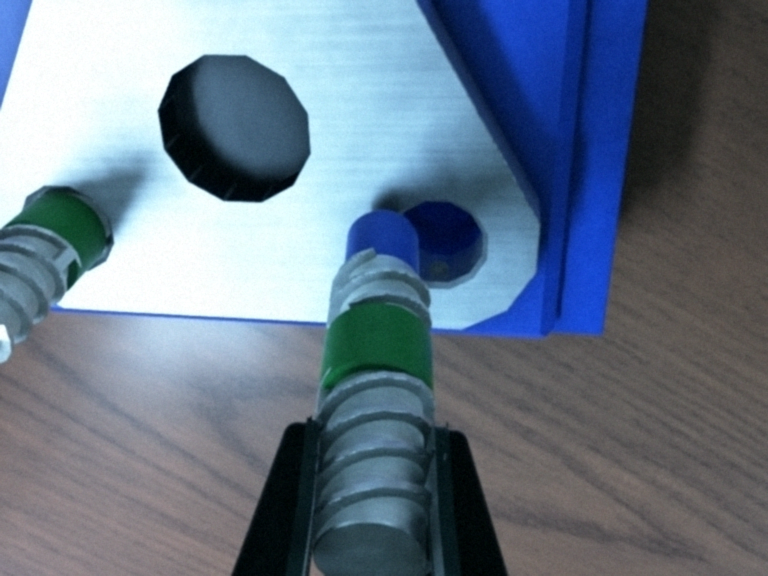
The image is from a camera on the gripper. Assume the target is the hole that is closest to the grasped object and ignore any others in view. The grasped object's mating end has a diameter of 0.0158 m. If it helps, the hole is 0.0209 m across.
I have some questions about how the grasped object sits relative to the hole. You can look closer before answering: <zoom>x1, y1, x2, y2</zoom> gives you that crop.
<zoom>230, 80, 550, 400</zoom>
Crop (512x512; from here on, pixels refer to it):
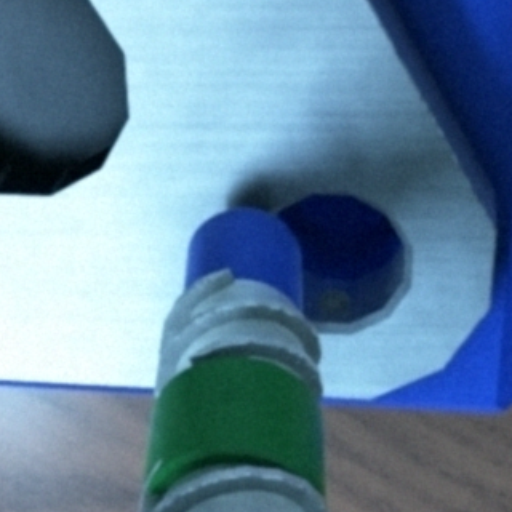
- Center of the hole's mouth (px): (330, 264)
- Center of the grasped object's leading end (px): (244, 246)
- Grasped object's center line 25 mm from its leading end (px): (240, 352)
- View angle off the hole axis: 28°
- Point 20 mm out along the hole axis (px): (318, 334)
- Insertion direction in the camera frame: [0.13, -0.51, 0.85]
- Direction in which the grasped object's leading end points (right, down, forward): [0.02, -0.58, 0.81]
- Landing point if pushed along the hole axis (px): (248, 232)

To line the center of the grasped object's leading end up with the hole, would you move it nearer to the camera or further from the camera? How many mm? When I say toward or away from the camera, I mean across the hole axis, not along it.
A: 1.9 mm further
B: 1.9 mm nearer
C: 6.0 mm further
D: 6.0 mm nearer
A

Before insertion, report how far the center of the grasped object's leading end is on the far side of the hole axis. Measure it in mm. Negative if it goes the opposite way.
-1.9

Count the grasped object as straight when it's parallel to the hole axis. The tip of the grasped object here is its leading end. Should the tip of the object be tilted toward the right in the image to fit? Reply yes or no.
yes

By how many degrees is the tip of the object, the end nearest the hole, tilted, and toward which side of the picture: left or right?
7° to the left

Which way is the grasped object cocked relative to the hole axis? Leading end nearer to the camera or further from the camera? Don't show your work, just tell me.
Nearer

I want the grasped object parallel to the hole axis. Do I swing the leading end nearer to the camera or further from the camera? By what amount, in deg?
4° further
